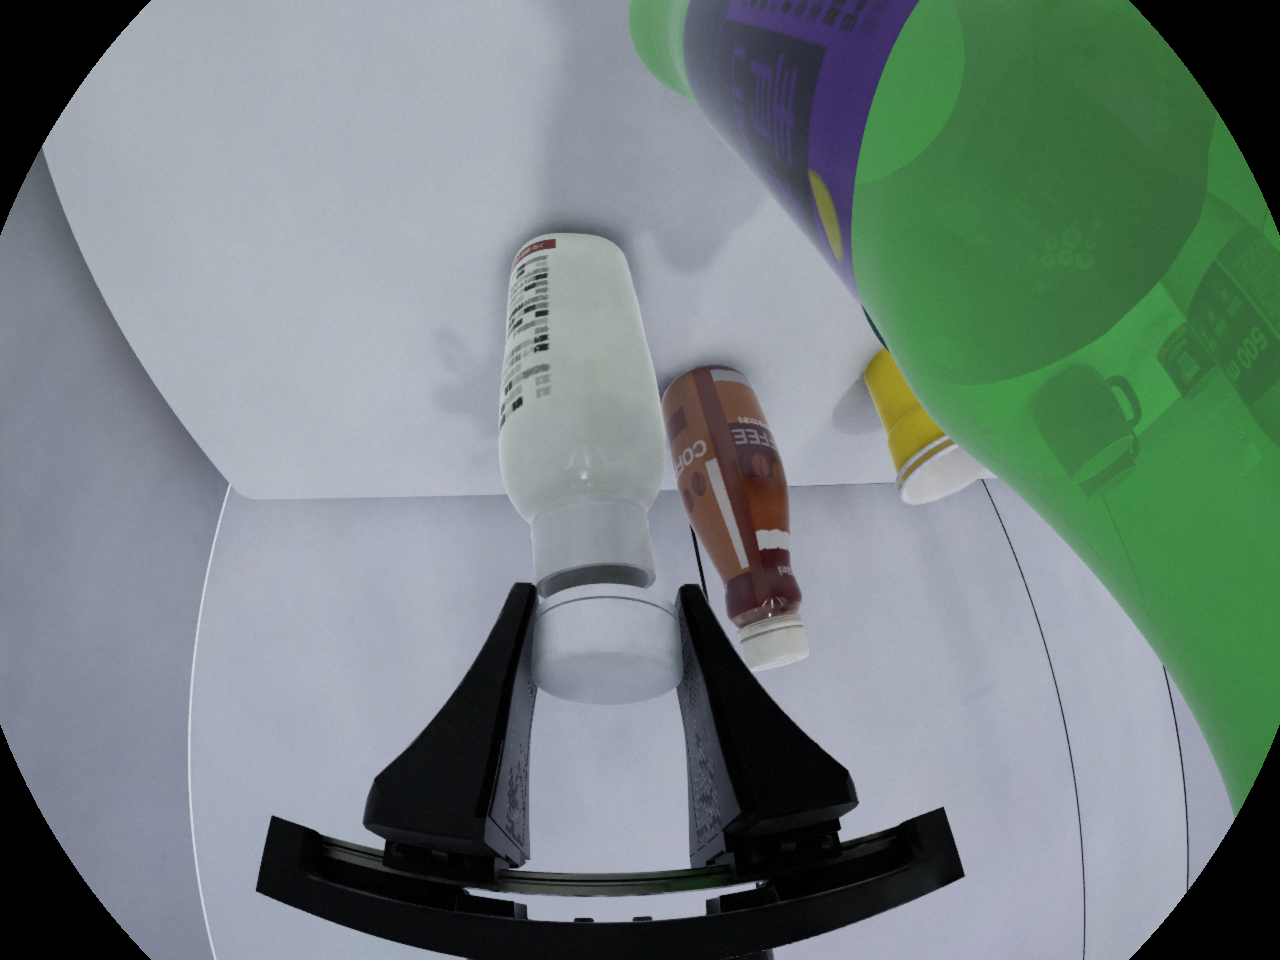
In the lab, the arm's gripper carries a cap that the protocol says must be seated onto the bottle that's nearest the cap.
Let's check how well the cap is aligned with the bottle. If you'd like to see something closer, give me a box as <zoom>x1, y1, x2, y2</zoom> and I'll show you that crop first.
<zoom>470, 520, 740, 790</zoom>
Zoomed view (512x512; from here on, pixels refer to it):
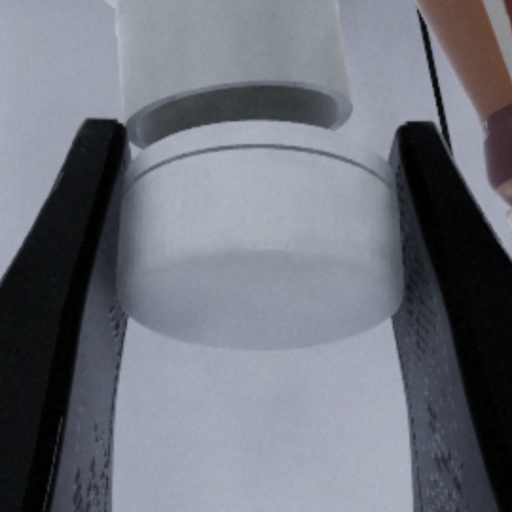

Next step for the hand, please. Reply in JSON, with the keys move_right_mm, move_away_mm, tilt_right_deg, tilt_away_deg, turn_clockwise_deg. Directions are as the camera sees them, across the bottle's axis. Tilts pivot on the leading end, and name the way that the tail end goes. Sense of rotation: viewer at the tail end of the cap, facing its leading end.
{"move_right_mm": -1.6, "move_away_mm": -1.7, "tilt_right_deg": 6, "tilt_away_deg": 15, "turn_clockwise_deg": 0}
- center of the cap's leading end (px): (259, 196)
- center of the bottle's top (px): (239, 124)
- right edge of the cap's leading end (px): (396, 190)
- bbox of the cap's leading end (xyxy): [122, 120, 396, 254]
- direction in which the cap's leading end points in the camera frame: [-0.04, -0.69, 0.73]
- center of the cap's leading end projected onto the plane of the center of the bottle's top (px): (250, 127)
